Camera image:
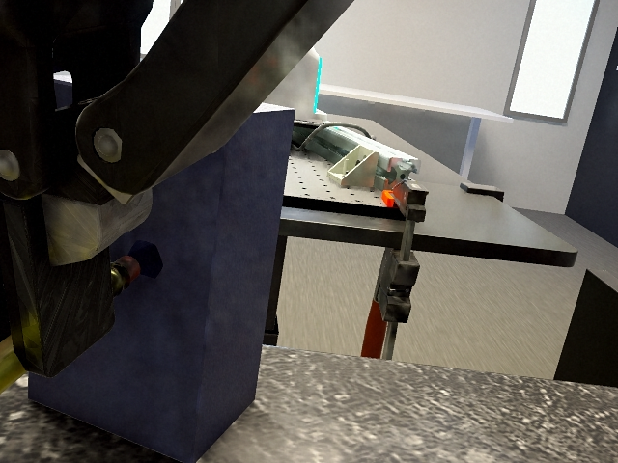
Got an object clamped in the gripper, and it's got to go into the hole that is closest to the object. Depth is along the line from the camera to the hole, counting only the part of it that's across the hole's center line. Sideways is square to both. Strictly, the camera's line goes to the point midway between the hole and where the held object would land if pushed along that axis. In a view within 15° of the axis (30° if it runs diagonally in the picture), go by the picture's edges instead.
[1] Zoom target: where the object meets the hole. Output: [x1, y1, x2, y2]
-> [90, 210, 190, 310]
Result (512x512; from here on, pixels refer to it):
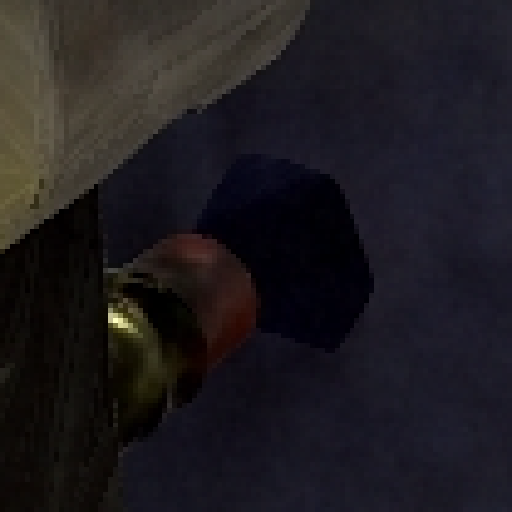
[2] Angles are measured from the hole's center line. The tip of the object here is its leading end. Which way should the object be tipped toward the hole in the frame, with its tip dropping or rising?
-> dropping
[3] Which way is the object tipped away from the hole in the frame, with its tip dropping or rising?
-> rising
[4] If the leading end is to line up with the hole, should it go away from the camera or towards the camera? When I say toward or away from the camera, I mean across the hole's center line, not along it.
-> Towards
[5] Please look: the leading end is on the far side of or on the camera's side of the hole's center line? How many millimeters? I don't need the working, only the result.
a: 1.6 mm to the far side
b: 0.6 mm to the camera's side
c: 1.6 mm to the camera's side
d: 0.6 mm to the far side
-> a
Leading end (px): (209, 285)
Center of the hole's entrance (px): (282, 260)
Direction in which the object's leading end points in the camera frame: [0.33, -0.40, 0.86]
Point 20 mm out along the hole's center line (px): (2, 381)
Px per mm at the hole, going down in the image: 20.5
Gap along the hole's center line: 3.7 mm
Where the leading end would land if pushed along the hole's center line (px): (256, 265)
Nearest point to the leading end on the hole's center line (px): (235, 280)
